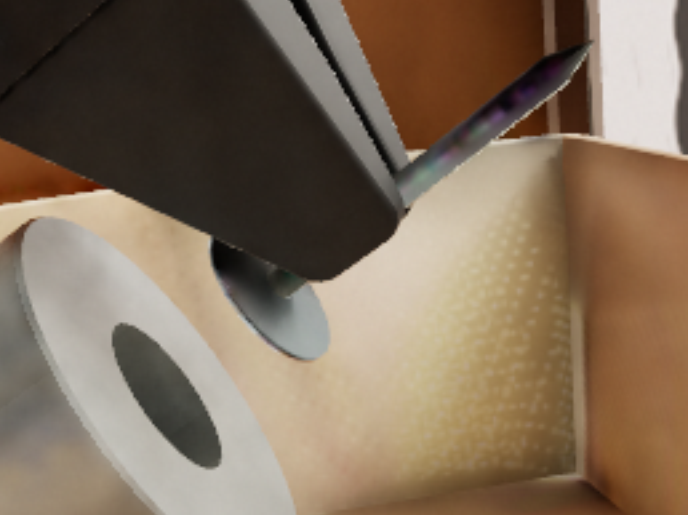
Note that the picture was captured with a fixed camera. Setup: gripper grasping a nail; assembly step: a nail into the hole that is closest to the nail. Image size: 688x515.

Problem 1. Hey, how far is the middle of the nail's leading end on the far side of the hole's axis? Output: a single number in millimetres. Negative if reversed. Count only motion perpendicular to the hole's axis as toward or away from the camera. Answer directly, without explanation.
2.8

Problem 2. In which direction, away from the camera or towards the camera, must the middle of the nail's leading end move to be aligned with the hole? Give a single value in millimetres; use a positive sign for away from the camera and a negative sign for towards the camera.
-2.8

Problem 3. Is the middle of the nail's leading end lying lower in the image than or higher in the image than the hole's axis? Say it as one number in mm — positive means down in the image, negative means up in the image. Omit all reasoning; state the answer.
-2.3

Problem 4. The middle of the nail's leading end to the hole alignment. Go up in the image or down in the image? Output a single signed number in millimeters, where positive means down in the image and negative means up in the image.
2.3

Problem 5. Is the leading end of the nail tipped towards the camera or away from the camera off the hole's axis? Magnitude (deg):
Away, 11.6 degrees

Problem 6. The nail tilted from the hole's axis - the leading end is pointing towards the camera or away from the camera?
Away

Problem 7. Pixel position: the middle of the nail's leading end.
(260, 299)

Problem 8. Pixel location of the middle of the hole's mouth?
(167, 395)

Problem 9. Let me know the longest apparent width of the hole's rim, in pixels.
175 px

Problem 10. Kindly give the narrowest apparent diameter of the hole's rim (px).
55 px

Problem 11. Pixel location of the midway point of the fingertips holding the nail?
(367, 246)

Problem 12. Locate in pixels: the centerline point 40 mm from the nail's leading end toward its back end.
(587, 39)

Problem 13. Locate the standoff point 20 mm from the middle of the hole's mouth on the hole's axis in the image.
(330, 279)

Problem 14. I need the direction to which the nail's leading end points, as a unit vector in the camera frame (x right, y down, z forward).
[-0.67, 0.53, 0.52]

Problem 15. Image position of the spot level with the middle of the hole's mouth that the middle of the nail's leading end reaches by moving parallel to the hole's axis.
(161, 371)

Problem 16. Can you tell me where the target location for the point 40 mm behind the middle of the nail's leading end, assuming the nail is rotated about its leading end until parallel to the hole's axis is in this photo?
(609, 47)

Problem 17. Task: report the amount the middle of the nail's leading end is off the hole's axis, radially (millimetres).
3.6 mm
